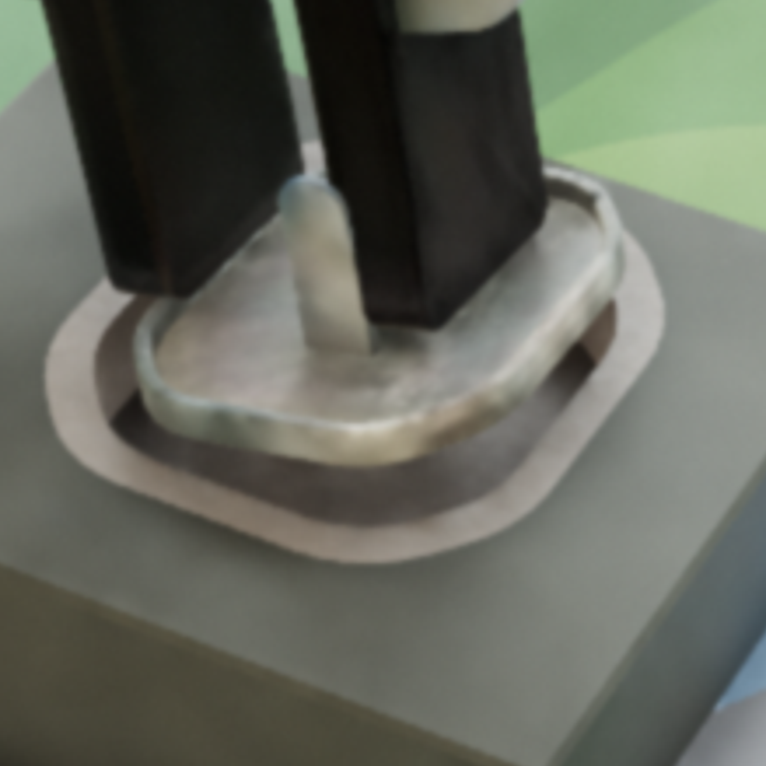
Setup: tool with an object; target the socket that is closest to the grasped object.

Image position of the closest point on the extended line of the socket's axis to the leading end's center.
(358, 296)
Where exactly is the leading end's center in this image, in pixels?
(384, 320)
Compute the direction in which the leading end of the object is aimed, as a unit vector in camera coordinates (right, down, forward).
[0.18, 0.83, 0.53]
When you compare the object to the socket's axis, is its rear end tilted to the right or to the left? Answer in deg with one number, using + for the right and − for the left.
-11
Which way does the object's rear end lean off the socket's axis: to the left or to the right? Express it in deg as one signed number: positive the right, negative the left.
-11
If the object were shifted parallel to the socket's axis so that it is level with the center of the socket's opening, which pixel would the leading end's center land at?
(382, 363)
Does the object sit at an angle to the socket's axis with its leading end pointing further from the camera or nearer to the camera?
nearer
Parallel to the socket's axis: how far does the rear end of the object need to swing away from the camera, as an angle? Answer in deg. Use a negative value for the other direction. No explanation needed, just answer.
-7
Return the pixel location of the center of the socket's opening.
(357, 338)
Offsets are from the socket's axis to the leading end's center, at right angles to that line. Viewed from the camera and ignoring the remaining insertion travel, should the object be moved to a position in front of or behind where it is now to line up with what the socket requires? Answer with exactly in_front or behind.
behind
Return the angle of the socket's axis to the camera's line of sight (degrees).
50°
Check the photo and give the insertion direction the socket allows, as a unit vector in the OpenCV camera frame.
[0.00, 0.76, 0.65]
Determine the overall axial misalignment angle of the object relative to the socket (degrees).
13°
